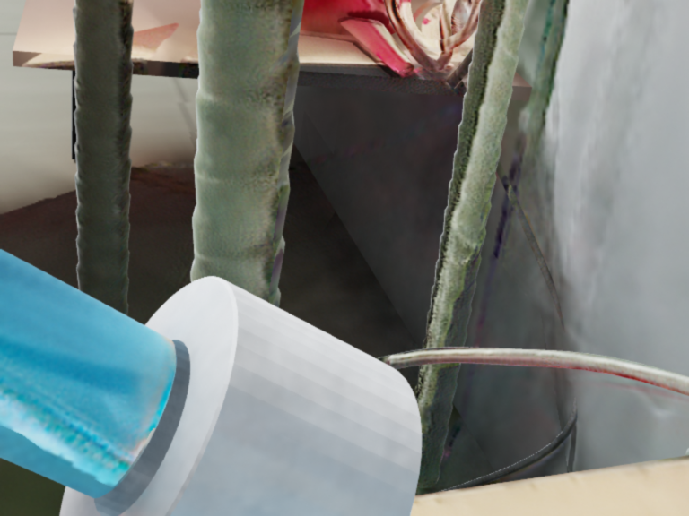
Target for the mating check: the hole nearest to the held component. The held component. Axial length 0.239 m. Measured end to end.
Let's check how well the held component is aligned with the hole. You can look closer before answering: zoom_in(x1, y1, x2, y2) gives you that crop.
zoom_in(0, 196, 320, 516)
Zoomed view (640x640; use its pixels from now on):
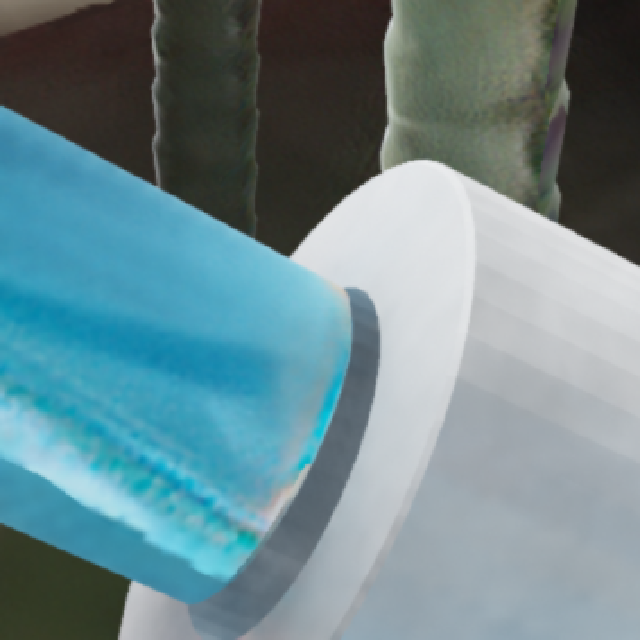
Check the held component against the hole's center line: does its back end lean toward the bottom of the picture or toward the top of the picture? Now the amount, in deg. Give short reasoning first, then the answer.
Leading end at [272, 443]
20 mm back along its center line: [100, 363]
If it were straight, that would be at [100, 368]
The difference has a component of 4.8 px toward the top of the picture
At about 10.07 px/mm, that's 4.8 / 10.07 = 0.5 mm
Its back end leans asin(0.5 / 20) = 1° that way, so its leading end points toward the bottom of the picture
So: Up, 1°
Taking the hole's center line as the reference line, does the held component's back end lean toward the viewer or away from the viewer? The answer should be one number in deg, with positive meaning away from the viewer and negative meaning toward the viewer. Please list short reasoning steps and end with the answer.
If it were straight, the held component would be seen about 71° from end-on
It's seen about 74° from end-on
Its back end leans 74 - 71 = 3° away from the viewer, so its leading end points toward the viewer
So: 3
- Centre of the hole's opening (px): [280, 459]
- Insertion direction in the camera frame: [0.79, 0.44, 0.43]
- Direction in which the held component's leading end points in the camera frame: [0.80, 0.47, 0.37]
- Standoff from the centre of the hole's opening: 1.2 mm
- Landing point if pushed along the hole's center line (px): [282, 447]
